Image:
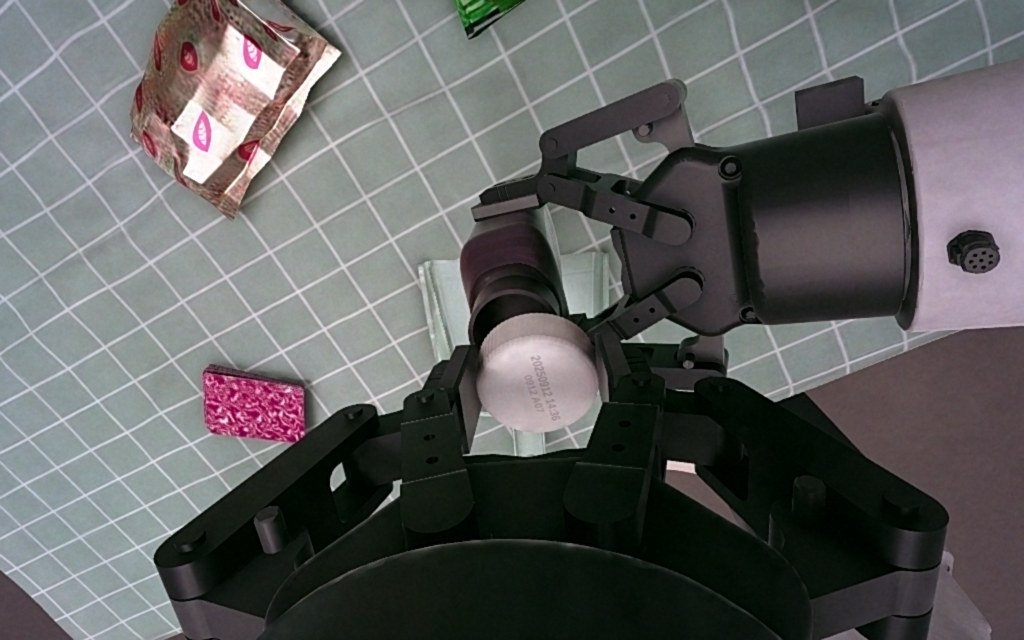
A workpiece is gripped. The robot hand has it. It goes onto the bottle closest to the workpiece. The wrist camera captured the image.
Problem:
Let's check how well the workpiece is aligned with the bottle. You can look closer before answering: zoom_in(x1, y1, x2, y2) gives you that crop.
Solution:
zoom_in(420, 220, 650, 450)
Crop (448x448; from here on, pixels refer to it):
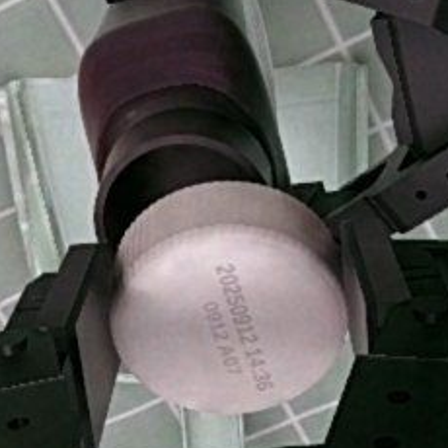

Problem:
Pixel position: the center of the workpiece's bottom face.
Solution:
(227, 275)

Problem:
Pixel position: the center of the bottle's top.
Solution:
(183, 221)

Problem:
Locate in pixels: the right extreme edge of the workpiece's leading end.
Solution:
(340, 279)

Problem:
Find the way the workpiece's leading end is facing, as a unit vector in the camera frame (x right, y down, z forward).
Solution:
[0.02, -0.54, 0.84]

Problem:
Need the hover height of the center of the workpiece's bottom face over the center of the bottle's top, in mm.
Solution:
10.8

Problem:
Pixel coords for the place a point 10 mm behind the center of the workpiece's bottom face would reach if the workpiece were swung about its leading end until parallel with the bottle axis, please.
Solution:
(227, 301)

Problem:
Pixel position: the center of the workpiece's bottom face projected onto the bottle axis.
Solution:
(181, 244)

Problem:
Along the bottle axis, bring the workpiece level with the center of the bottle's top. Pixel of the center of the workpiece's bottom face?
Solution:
(227, 250)

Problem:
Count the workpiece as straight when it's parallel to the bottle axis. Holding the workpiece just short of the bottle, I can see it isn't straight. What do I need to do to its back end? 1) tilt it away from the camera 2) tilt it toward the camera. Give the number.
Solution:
2

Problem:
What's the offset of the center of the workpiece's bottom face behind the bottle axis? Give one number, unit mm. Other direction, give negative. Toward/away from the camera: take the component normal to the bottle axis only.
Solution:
5.7
